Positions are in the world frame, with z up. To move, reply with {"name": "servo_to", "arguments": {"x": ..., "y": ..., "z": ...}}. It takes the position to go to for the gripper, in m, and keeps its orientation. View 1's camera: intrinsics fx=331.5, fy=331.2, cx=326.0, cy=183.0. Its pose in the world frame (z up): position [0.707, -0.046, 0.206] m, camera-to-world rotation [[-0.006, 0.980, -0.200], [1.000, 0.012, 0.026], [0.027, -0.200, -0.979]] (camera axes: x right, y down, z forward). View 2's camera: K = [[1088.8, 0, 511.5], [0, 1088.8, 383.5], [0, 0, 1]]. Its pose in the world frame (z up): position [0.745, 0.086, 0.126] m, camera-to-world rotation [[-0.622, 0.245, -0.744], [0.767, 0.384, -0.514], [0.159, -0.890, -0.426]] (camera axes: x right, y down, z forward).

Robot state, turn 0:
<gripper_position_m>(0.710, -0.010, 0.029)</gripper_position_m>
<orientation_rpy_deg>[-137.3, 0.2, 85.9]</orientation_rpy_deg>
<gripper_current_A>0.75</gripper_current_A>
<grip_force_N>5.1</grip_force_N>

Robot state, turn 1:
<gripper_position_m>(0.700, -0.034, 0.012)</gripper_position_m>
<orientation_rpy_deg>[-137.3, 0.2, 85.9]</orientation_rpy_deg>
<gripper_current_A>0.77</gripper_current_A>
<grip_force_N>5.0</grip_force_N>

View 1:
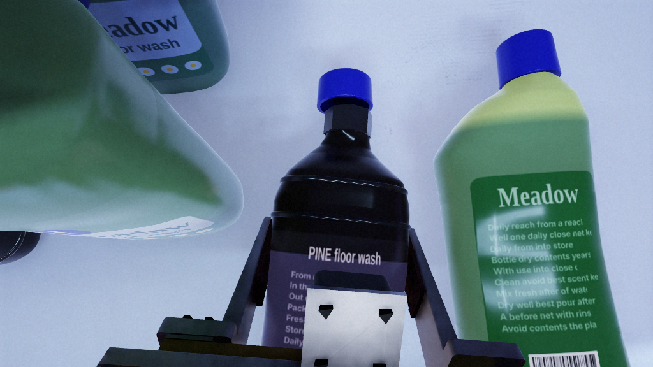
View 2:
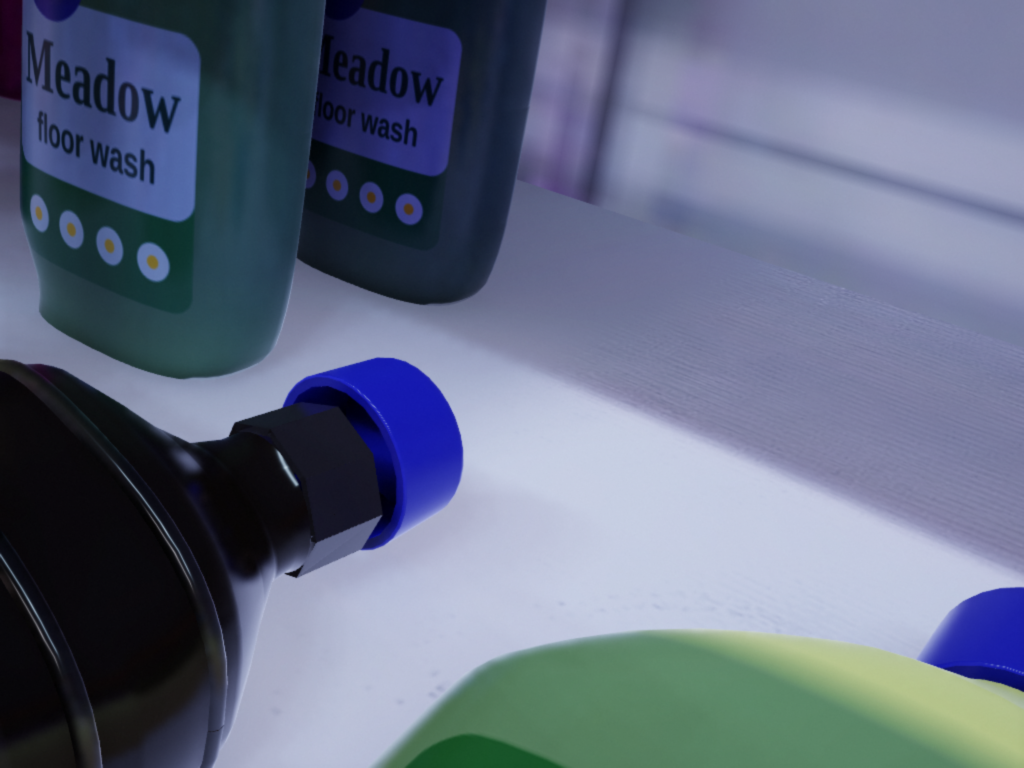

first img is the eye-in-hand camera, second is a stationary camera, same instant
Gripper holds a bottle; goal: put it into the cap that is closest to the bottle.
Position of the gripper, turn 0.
(0.710, -0.010, 0.029)

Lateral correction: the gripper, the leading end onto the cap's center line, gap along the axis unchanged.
{"name": "servo_to", "arguments": {"x": 0.700, "y": -0.036, "z": 0.012}}

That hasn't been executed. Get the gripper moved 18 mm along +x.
{"name": "servo_to", "arguments": {"x": 0.718, "y": -0.034, "z": 0.012}}
